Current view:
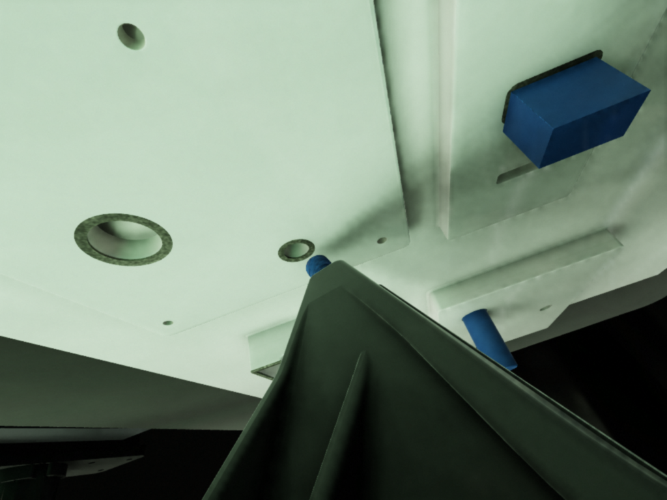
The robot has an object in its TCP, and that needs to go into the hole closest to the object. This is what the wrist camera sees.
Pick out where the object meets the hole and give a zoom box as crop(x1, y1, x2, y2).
crop(260, 210, 360, 310)
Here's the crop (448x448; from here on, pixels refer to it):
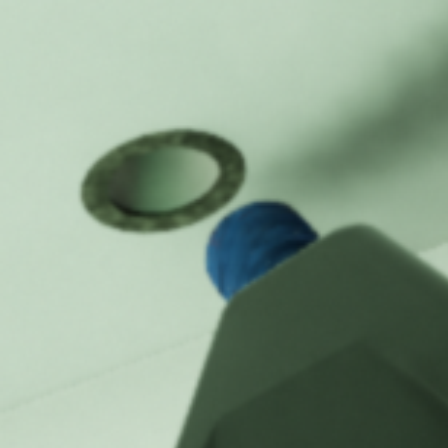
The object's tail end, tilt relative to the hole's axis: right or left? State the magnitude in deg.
right, 10°
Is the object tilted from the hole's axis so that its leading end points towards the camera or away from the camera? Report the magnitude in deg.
away, 32°
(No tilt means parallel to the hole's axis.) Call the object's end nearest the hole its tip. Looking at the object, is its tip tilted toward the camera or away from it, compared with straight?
away
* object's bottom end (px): (256, 249)
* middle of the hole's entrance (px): (164, 184)
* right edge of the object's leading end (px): (307, 232)
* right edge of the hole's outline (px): (221, 170)
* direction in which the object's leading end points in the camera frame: [-0.34, -0.31, 0.89]
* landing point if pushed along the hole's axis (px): (235, 168)
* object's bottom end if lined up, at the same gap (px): (183, 266)
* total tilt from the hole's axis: 34°
